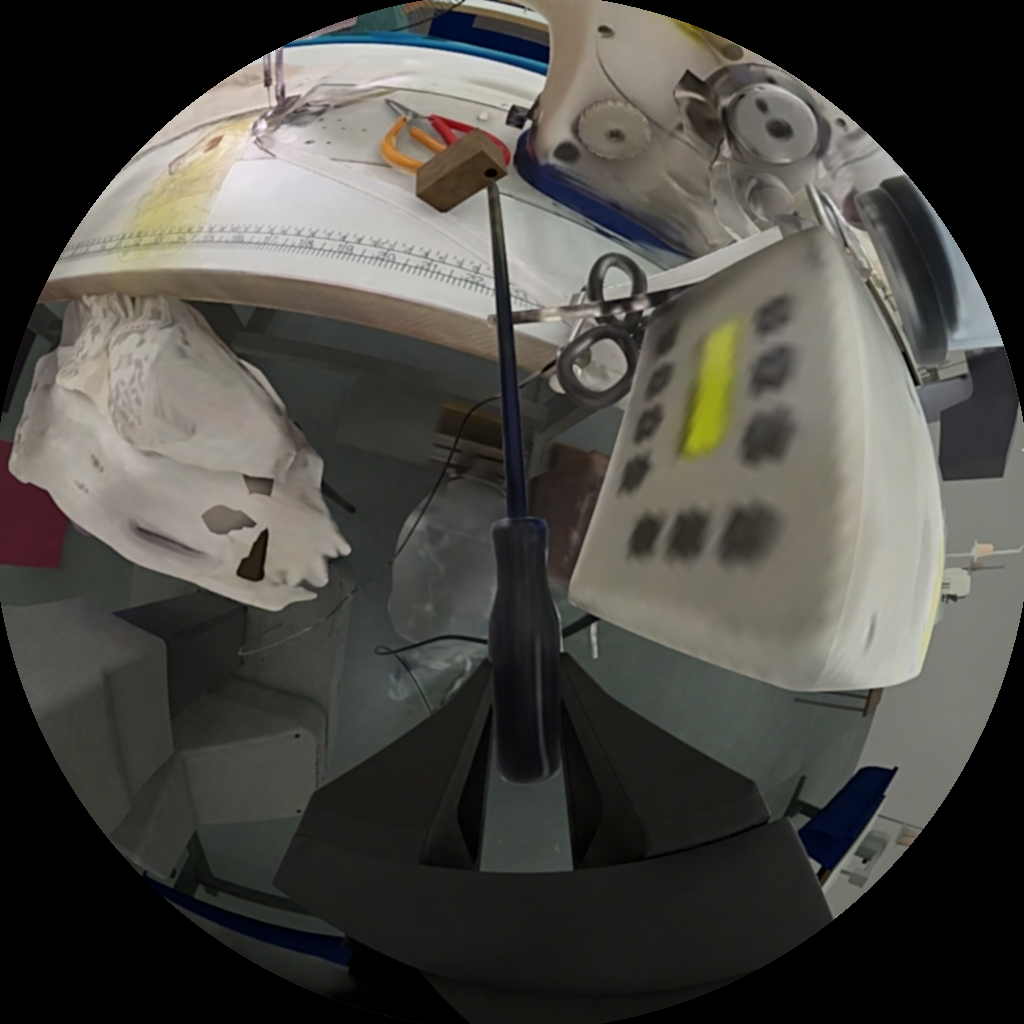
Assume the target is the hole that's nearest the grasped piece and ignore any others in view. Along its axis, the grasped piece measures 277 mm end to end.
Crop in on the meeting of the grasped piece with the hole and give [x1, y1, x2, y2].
[440, 120, 540, 220]
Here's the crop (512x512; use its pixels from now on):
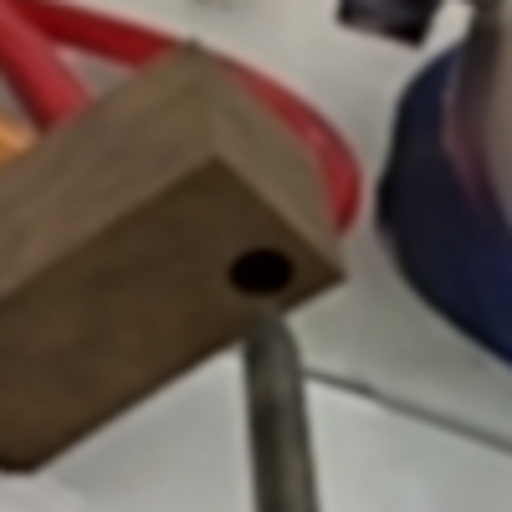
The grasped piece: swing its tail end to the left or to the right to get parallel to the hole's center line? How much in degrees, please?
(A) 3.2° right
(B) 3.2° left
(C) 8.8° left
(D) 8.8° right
A
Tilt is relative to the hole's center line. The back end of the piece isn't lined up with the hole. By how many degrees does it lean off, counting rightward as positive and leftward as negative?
-3.2°
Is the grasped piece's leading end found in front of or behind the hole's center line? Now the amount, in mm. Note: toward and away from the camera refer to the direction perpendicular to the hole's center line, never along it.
3.5 mm behind
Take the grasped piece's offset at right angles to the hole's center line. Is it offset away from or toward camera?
Away
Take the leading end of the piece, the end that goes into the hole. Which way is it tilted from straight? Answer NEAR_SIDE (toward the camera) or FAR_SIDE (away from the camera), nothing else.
FAR_SIDE
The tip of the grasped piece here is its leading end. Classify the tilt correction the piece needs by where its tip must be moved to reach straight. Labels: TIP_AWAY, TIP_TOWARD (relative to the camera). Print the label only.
TIP_TOWARD
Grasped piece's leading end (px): (266, 308)
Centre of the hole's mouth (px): (261, 272)
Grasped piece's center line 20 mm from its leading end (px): (272, 389)
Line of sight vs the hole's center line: 33.2°
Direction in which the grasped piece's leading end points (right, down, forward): [-0.06, -0.99, 0.15]
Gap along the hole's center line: 2.8 mm
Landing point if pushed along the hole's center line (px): (264, 295)
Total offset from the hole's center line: 3.5 mm
